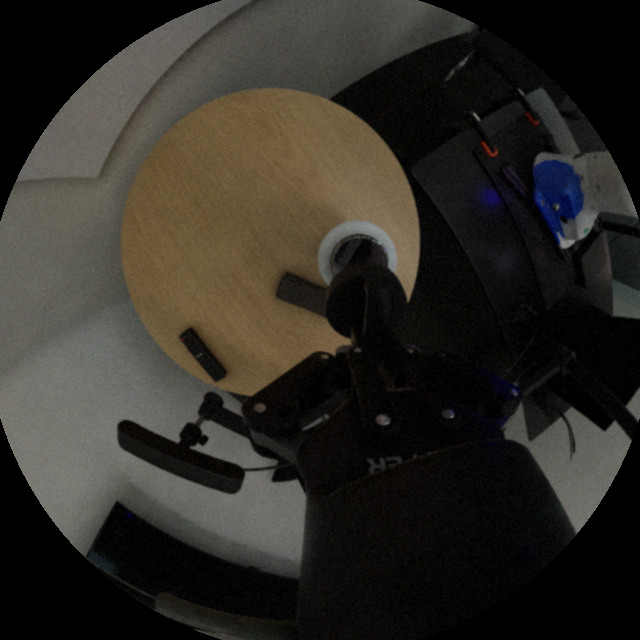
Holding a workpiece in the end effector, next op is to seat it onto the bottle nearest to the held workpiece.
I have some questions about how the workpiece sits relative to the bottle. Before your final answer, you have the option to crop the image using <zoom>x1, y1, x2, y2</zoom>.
<zoom>230, 190, 440, 400</zoom>
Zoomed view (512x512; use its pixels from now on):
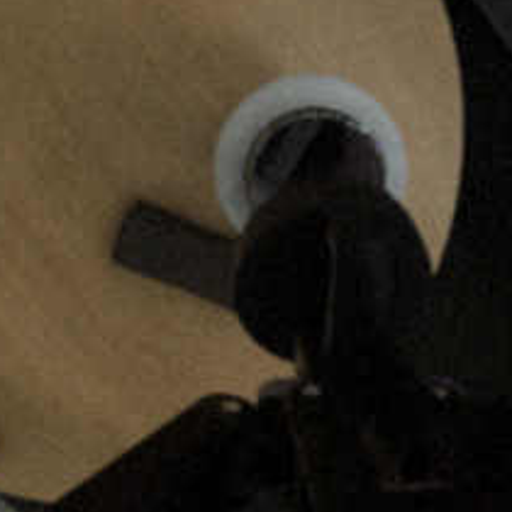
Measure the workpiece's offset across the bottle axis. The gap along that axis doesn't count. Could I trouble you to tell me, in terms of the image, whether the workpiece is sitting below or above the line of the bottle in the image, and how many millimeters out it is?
Below, 23 mm
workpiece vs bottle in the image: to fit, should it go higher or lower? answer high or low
high
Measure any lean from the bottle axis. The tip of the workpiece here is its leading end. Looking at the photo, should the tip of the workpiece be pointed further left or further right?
It should be pointed further right.
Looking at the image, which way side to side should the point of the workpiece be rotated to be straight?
Right
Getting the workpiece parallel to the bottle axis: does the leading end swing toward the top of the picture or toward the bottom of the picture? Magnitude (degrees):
17° down
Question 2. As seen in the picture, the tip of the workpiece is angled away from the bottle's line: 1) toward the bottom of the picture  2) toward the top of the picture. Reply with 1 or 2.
2
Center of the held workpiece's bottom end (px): (328, 260)
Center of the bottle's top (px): (318, 184)
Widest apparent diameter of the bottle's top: 142 px
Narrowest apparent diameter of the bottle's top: 138 px
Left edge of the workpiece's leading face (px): (234, 259)
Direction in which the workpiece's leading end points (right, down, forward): [0.04, -0.64, 0.76]
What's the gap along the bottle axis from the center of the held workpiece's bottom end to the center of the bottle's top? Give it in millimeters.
Can't tell exactly from nearly end-on: about 26 to 50 mm. A look from the side would settle it.
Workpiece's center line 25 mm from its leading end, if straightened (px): (335, 282)
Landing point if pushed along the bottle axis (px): (321, 239)
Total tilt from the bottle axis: 18°
